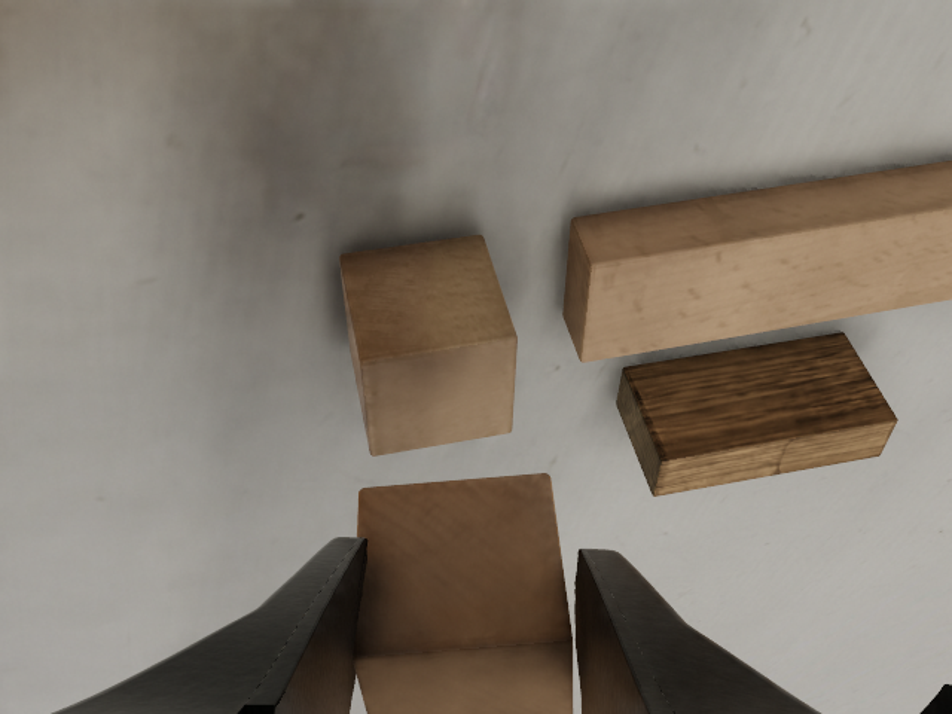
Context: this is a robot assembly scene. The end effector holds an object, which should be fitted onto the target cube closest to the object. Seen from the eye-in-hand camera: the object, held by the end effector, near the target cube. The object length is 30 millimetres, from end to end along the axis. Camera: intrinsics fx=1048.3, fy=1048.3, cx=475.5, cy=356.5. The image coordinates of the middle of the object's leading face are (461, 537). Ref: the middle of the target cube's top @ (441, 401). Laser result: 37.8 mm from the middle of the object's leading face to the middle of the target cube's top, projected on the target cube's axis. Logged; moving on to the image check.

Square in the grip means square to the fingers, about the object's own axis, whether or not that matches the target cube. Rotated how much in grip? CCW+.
+5°
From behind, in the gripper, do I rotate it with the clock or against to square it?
with
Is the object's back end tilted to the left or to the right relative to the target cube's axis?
Left
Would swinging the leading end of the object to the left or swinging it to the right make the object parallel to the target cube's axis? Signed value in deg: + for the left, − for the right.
9
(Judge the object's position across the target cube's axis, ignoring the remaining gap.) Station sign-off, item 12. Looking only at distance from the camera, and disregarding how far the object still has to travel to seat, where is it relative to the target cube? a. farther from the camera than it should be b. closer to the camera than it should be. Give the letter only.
b
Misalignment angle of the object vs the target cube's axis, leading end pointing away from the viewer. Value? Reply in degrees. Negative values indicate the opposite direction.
7
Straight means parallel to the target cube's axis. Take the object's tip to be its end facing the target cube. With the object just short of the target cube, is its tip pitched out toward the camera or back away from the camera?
Back away from the camera
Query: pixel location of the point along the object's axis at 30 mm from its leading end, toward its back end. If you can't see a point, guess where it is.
(469, 706)
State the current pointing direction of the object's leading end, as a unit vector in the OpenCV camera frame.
[-0.05, -0.67, 0.74]
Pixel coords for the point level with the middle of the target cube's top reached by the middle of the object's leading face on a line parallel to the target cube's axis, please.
(419, 366)
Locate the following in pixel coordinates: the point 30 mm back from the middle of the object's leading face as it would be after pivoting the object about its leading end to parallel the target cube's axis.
(504, 711)
